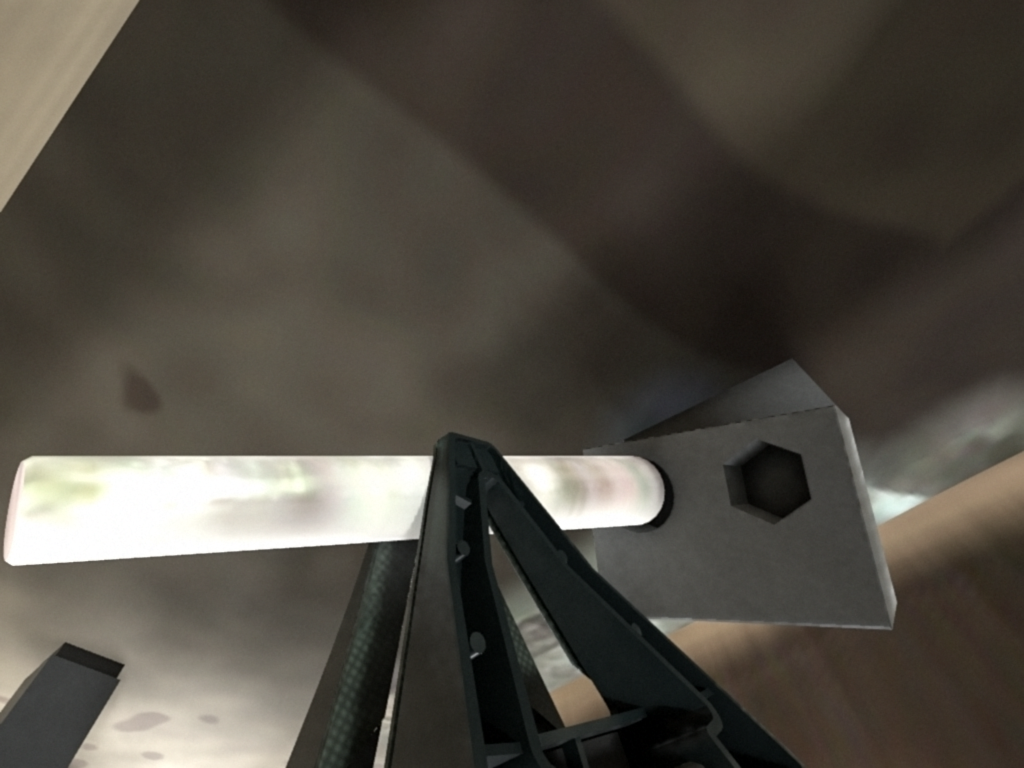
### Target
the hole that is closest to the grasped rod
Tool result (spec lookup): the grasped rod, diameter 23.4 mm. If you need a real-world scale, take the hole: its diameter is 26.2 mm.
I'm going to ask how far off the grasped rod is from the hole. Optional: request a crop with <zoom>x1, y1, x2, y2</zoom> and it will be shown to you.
<zoom>500, 420, 690, 610</zoom>
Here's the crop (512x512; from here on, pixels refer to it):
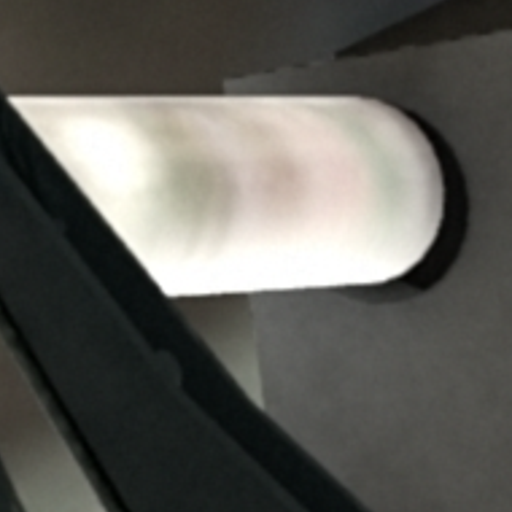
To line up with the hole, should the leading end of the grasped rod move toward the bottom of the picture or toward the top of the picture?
down
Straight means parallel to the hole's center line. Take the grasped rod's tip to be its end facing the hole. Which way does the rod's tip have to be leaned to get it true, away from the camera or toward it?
Away
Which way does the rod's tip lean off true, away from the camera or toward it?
Toward
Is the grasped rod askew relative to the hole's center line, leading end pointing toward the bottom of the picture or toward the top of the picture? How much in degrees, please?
0.2° up
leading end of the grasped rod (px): [360, 188]
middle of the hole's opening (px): [371, 200]
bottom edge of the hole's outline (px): [379, 305]
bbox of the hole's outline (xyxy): [280, 99, 469, 304]
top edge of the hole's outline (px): [363, 99]
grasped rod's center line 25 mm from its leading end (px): [257, 191]
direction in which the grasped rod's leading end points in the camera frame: [0.66, 0.14, 0.74]
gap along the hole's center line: 2.5 mm
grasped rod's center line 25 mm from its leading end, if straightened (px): [268, 190]
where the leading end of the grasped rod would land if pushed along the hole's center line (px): [368, 188]
